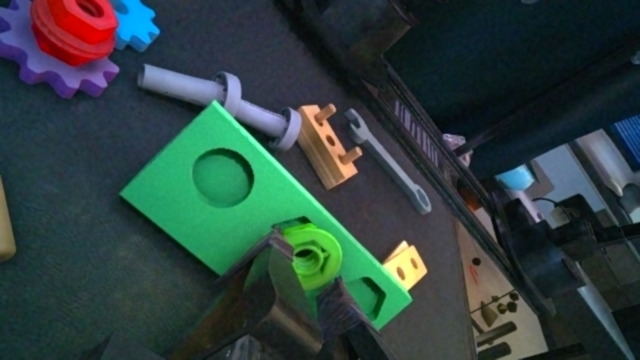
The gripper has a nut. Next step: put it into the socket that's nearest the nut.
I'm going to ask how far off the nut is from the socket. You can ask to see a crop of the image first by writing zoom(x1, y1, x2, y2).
zoom(220, 180, 350, 310)
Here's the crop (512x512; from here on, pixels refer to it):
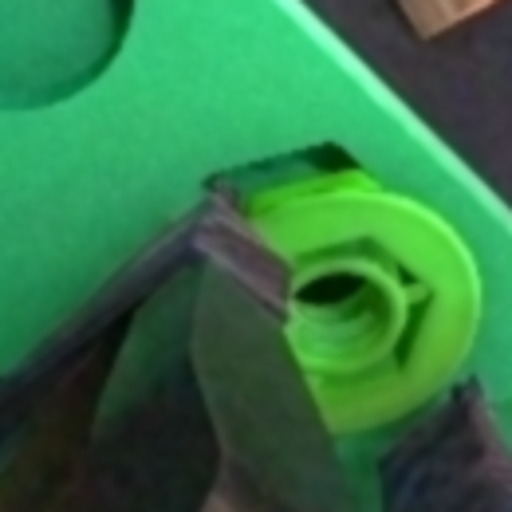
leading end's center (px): (323, 261)
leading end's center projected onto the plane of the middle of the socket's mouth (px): (321, 253)
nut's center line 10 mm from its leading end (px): (334, 308)
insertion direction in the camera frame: [-0.15, -0.29, 0.95]
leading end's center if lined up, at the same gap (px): (296, 265)
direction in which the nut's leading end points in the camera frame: [-0.17, -0.40, 0.90]
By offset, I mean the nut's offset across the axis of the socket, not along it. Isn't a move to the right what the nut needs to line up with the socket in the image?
No
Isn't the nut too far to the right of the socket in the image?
Yes
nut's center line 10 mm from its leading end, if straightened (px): (332, 299)
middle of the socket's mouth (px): (295, 258)
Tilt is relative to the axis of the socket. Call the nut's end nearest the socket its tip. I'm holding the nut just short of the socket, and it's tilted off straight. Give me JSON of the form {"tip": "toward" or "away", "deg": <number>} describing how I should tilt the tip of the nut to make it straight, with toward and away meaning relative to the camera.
{"tip": "away", "deg": 7.1}
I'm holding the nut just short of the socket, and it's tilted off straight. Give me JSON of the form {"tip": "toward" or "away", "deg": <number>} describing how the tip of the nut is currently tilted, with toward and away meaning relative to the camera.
{"tip": "toward", "deg": 7.1}
